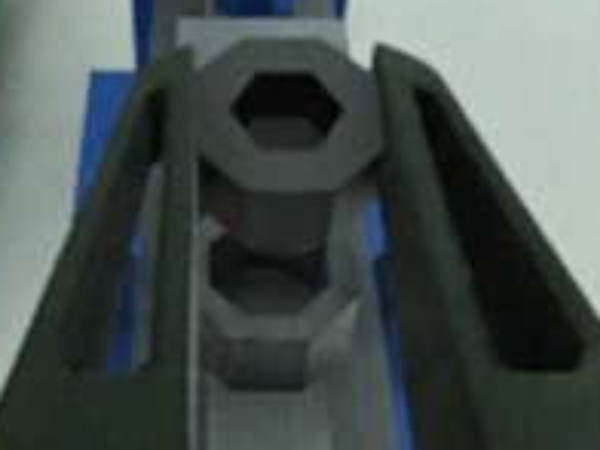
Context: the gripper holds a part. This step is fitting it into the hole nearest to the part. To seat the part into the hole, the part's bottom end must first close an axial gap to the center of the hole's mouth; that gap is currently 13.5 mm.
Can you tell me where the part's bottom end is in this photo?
[276, 205]
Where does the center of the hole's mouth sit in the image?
[268, 264]
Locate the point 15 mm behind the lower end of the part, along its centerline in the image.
[283, 139]
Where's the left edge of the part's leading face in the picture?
[217, 199]
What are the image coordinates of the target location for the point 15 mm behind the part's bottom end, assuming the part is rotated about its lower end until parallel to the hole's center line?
[284, 130]
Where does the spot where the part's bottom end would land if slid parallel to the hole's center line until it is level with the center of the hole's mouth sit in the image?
[271, 263]
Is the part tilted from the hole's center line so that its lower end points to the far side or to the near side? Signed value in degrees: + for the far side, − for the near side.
5
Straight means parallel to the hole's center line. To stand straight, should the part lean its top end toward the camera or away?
away
